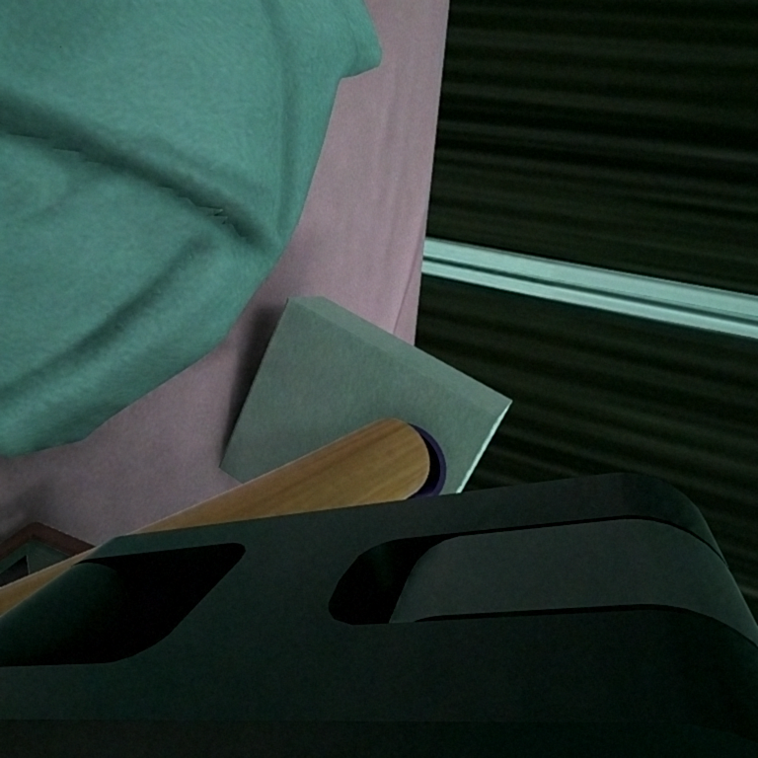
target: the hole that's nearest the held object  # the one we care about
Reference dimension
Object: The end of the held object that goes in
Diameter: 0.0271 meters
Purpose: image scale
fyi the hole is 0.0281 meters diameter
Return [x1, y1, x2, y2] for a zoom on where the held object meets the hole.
[220, 320, 490, 590]
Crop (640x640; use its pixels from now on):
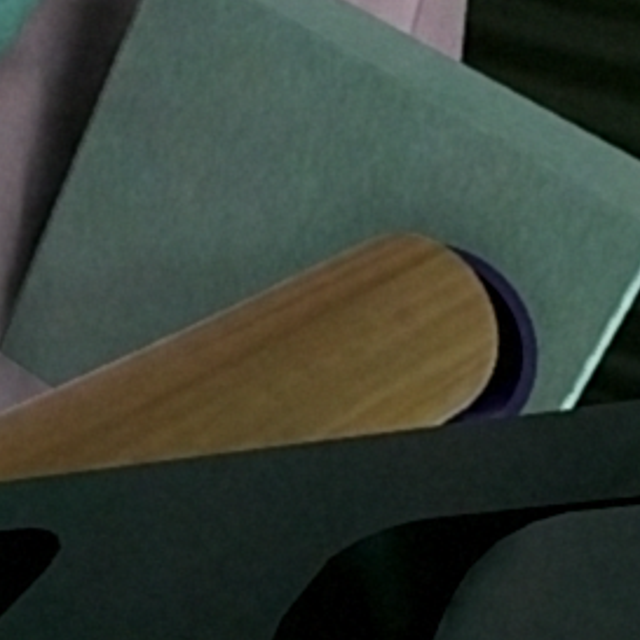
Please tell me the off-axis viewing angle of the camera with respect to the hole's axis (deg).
25°
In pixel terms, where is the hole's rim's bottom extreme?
(432, 435)
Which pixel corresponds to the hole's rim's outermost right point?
(523, 357)
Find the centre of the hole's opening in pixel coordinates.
(433, 347)
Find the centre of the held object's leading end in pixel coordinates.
(417, 322)
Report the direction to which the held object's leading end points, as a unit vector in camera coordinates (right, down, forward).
[0.52, -0.18, 0.84]
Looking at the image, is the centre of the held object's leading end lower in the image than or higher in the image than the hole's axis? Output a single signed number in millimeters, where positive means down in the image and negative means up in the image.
-8.1
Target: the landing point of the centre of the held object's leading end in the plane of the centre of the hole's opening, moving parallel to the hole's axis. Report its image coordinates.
(447, 297)
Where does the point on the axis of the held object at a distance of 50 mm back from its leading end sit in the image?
(195, 450)
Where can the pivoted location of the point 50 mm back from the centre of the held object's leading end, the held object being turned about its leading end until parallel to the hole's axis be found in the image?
(269, 443)
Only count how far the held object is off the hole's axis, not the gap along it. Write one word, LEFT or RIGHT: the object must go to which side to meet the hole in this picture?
LEFT
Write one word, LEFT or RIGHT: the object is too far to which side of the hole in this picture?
RIGHT
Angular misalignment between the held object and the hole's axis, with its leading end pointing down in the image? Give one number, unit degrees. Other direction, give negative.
-3
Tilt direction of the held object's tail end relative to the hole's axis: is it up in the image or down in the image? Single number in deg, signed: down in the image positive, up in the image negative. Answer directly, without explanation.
+3
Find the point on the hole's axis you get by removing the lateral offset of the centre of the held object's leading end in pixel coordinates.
(402, 375)
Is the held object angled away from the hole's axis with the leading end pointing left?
No
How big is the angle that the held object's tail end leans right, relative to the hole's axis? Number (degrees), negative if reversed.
-11
